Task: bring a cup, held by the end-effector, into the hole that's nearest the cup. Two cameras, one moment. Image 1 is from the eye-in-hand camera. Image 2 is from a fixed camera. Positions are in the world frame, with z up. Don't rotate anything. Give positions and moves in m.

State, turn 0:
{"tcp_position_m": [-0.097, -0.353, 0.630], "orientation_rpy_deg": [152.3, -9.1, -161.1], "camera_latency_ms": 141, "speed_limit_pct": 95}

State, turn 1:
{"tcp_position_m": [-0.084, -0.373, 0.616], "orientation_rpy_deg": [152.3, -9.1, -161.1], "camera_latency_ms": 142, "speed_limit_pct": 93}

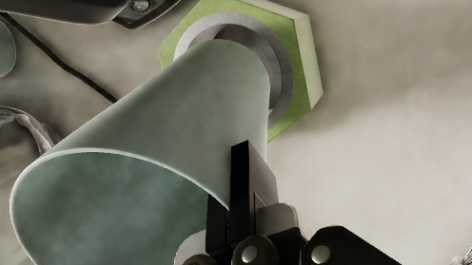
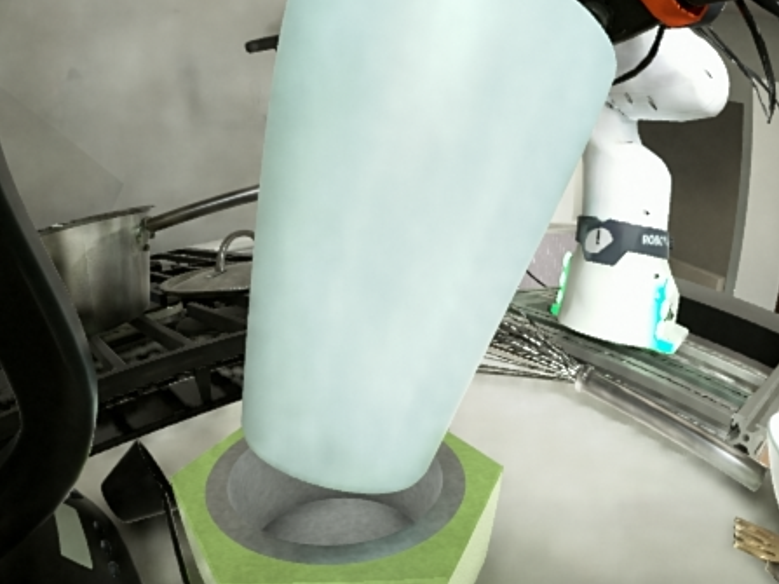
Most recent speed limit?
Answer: 93%
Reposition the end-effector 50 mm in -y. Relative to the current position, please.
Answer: [0.000, -0.050, 0.000]
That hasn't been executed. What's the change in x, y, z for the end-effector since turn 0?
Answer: [0.013, -0.020, -0.014]
